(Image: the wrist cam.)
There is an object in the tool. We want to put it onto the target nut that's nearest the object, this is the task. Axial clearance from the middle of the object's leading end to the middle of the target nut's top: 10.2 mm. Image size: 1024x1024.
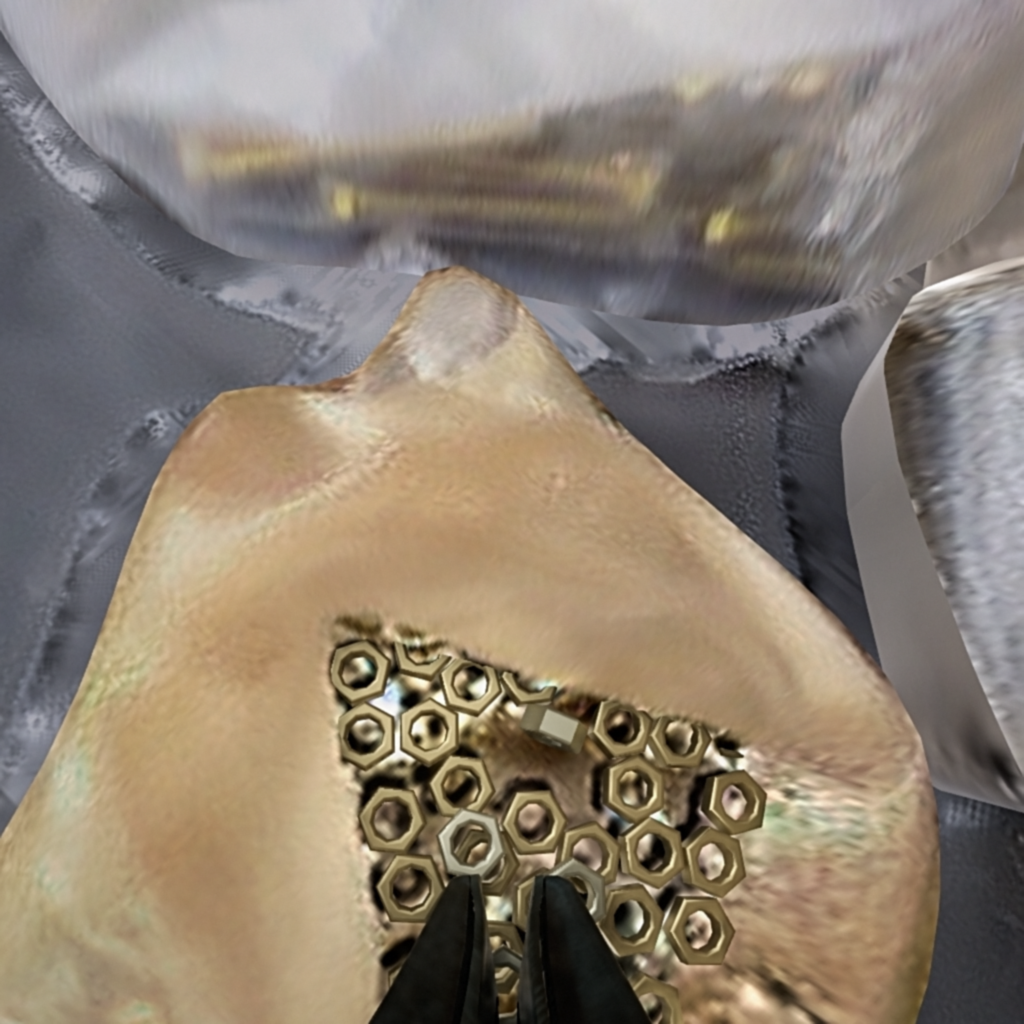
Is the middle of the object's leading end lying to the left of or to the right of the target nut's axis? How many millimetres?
left, 0.1 mm
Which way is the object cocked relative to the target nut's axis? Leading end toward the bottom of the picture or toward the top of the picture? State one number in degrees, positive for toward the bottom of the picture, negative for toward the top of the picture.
5
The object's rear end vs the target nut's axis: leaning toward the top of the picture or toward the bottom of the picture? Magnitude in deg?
up, 5°
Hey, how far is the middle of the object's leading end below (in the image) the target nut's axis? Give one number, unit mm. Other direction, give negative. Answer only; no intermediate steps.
1.8
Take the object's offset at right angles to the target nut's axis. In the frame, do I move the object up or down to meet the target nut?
up
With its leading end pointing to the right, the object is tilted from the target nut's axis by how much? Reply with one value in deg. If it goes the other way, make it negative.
8
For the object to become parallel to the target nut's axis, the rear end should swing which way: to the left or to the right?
right
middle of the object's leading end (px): [503, 989]
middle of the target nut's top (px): [494, 958]
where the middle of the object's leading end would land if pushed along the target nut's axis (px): [493, 973]
